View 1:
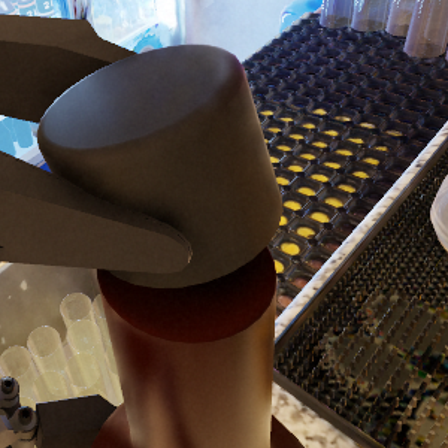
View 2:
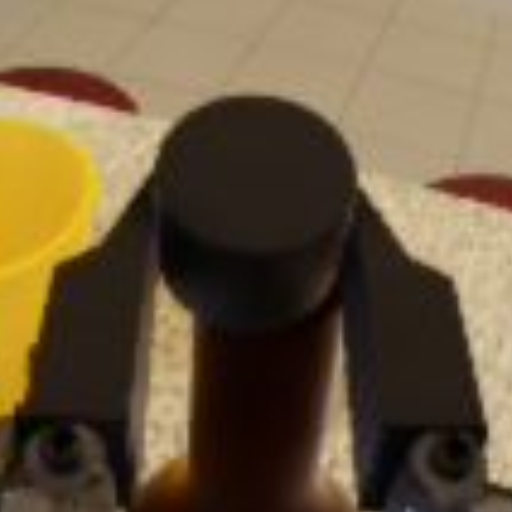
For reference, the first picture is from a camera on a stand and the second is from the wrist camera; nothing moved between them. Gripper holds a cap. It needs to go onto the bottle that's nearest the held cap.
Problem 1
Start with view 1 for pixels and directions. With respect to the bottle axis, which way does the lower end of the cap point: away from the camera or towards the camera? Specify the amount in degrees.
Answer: towards, 6°

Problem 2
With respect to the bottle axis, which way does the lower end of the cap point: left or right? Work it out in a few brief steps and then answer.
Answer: Lower end at [178, 214]
20 mm back along its center line: [137, 115]
If it were straight, that would be at [169, 116]
The difference has a component of 31.9 px left
At about 7.08 px/mm, that's 31.9 / 7.08 = 4.5 mm
Its top leans asin(4.5 / 20) = 13° that way, so its lower end points right
=> right

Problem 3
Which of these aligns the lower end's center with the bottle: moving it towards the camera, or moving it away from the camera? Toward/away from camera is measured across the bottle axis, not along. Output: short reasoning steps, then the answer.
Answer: View 1: lower end at [178, 214], bottle at [180, 260]
View 2: lower end at [247, 251], bottle at [273, 268]
Let g be the gap along the axis, d the offset away from view 1's camera, and s the offset to the right in view 1
s ≈ 0.3 mm
In view 1 it looks 7.4 mm out along the axis: 0.63 g + 0.78 d = 7.4
In view 2 it looks 2.4 mm out along the axis: 0.71 g - 0.33 d + 0.62 s = 2.4
Solving: g = 5.5 mm, d = 5.1 mm
=> towards

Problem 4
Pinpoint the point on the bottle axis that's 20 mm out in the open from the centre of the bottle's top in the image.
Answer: [171, 168]

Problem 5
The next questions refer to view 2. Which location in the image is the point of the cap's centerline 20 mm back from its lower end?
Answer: [254, 182]

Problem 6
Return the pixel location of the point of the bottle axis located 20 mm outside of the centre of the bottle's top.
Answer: [282, 181]

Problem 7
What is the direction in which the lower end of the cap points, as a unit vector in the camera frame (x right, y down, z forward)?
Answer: [-0.11, 0.48, 0.87]

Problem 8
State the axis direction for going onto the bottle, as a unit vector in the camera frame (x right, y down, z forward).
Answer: [-0.10, 0.68, 0.73]

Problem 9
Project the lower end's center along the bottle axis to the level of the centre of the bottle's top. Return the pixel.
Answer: [246, 274]

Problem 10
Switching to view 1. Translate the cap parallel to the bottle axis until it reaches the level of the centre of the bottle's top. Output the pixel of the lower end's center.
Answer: [180, 236]
